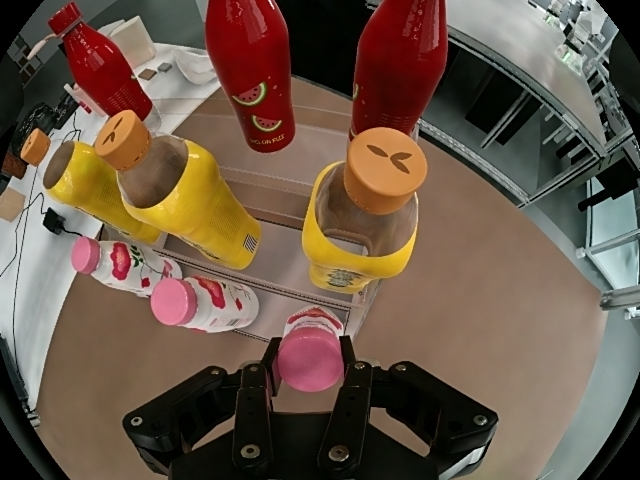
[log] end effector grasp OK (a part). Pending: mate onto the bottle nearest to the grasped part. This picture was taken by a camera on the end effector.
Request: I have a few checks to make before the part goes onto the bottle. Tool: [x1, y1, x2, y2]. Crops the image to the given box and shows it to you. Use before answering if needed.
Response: [260, 310, 380, 430]
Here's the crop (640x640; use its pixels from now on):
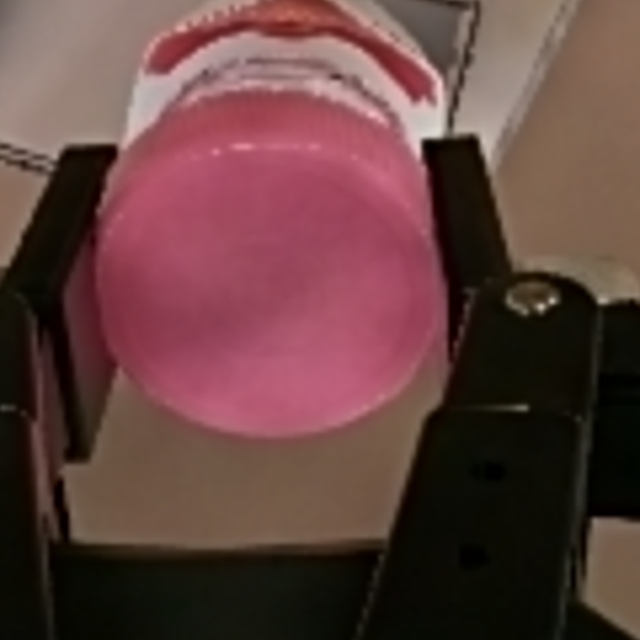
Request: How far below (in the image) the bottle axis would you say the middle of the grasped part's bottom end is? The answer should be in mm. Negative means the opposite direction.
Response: 0
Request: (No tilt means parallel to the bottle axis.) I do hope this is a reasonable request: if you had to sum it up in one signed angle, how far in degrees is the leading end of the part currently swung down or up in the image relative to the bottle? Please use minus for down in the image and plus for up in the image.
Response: +16°
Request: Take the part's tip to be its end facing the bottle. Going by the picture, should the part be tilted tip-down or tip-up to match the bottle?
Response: tip-down
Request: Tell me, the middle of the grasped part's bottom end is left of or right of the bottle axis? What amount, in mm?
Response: 0 mm
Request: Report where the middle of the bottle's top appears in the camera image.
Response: (274, 209)
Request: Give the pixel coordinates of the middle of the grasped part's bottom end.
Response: (270, 249)
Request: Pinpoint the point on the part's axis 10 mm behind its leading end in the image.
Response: (266, 290)
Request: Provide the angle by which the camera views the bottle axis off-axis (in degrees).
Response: 10
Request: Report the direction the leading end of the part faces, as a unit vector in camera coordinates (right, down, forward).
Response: [0.01, -0.01, 1.00]
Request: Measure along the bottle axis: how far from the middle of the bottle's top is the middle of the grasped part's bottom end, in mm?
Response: Hard to tell when looking along the axis: roughly 16 to 36 mm. A side view would help.
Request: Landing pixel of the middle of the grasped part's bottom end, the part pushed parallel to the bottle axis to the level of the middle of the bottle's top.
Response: (276, 212)
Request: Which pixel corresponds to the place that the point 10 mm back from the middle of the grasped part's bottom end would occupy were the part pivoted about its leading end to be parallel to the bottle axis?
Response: (267, 267)
